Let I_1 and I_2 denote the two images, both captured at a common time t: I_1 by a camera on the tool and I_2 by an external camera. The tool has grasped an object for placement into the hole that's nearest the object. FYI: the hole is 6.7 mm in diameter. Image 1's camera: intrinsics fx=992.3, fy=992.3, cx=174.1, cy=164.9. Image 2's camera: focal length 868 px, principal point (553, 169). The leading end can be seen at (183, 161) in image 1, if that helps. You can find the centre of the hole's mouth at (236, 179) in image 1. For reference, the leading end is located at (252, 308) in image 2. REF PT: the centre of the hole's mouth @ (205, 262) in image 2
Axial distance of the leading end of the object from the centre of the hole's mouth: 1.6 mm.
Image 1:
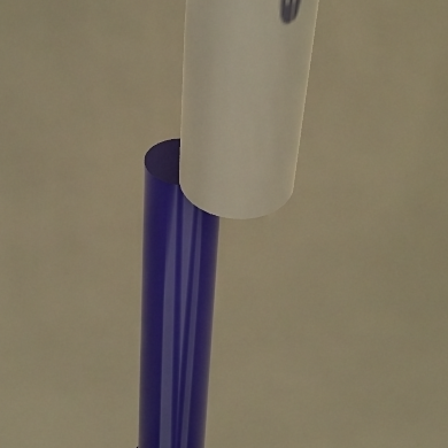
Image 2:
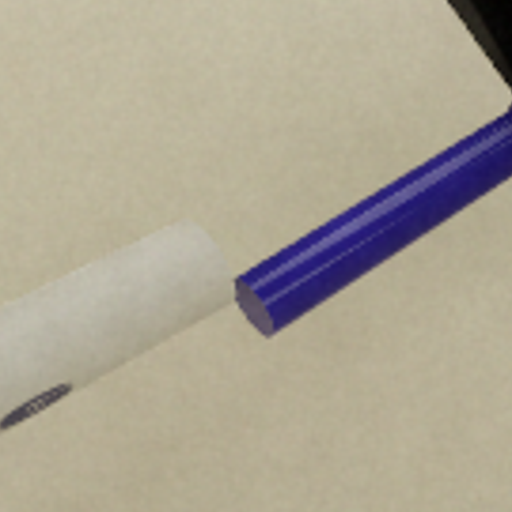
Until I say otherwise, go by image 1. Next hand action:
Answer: Swing the object's tail end 4° away from the camera, pivoting on its leading end. Shift the object 3.9 mm right and 3.6 mm towards the camera. Then guide it straight in.
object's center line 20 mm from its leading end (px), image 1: (175, 346)
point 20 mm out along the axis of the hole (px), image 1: (220, 358)
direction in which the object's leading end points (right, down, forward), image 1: [0.03, -0.80, -0.59]
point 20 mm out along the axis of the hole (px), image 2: (388, 166)
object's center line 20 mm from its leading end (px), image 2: (425, 198)
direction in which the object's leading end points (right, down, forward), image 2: [-0.65, 0.45, -0.62]
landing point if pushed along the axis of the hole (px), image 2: (236, 317)
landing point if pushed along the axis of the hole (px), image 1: (184, 144)
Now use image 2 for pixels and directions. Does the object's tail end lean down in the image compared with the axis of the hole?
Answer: no
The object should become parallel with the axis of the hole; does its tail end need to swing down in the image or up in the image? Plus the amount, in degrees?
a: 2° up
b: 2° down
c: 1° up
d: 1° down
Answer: b
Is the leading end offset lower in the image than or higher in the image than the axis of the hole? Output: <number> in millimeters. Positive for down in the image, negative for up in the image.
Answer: +5.3
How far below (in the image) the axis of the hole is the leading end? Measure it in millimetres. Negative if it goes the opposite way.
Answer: +5.3
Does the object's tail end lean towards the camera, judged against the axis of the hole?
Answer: yes
